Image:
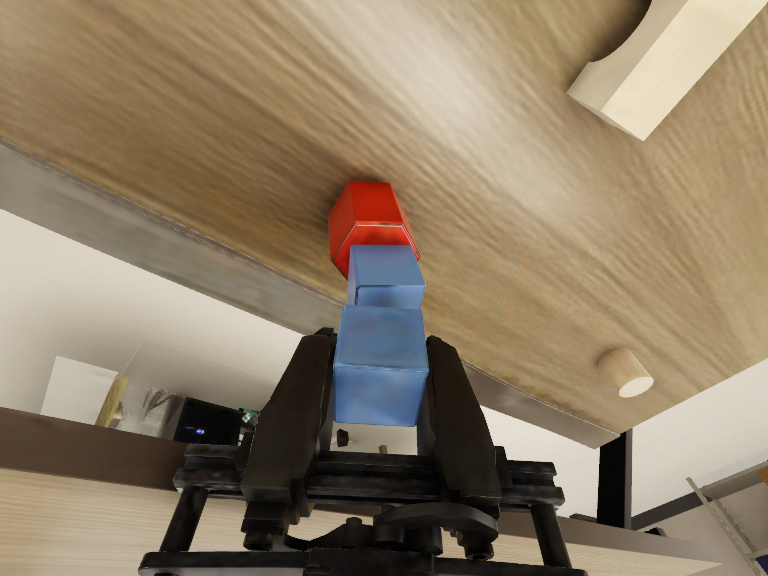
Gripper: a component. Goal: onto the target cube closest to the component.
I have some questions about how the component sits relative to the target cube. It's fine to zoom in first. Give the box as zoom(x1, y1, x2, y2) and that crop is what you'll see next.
zoom(300, 230, 490, 420)
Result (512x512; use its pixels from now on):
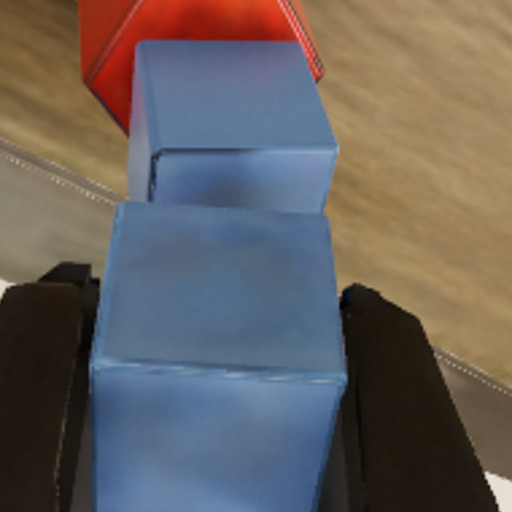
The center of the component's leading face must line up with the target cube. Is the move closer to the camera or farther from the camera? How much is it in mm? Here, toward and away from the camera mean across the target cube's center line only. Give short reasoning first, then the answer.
Leading end at (214, 287), target cube at (235, 223)
Gap along the axis ≈ 12.7 mm
Pushed straight on, it lands at (204, 226)
Its miss has a component of 3.3 px closer to the camera
Scale that way ≈ 4.61 px/mm
Offset = 3.3 / 4.61 = 0.7 mm
Answer: 0.7 mm farther
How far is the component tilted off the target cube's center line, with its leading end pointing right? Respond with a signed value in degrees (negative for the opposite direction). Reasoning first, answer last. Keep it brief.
Leading end at (214, 287)
20 mm back along its center line: (211, 394)
If it were straight, that would be at (234, 402)
The difference has a component of 20.9 px left
At about 7.78 px/mm, that's 20.9 / 7.78 = 2.7 mm
Its back end leans asin(2.7 / 20) = 8° that way, so its leading end points right
Answer: 8
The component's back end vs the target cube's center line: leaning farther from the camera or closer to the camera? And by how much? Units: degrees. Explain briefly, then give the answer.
If it were straight, the component would be seen about 48° from end-on
It's seen about 43° from end-on
Its back end leans 48 - 43 = 5° closer to the camera, so its leading end points farther from the camera
Answer: 5° closer
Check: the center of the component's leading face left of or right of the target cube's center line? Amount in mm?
4.8 mm left
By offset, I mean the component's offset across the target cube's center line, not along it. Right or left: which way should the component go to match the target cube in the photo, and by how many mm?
Right, 4.8 mm
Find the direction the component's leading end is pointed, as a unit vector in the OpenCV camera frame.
[0.01, -0.58, 0.81]
